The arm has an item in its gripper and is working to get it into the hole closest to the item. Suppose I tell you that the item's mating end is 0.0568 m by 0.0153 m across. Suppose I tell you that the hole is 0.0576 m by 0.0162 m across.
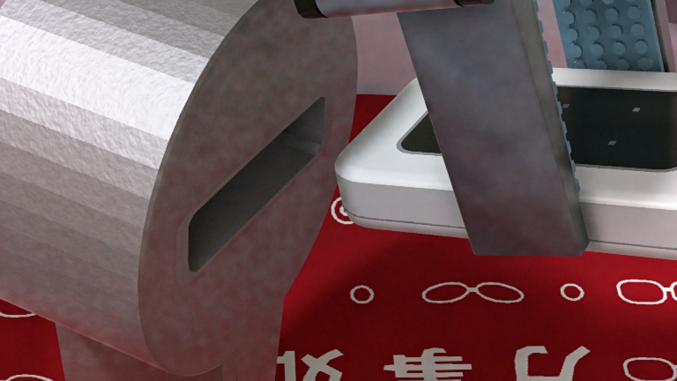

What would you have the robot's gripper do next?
Tilt the item's tail end 13° toward the bottom of the picture and 10° to the far side, pivoting on its leading end. Shift the item 18 mm toward the bottom of the picture and 24 mm to the near side. Then push it straight in.
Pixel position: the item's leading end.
(379, 139)
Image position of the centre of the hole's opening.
(260, 181)
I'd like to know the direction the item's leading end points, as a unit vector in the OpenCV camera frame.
[-0.86, -0.08, 0.50]
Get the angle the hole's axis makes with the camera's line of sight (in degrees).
66
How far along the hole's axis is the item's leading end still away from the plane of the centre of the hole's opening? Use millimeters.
14 mm
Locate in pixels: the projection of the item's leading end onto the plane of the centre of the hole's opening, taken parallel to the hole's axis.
(326, 120)
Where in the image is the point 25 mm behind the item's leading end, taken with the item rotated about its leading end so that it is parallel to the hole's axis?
(477, 174)
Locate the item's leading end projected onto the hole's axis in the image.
(315, 201)
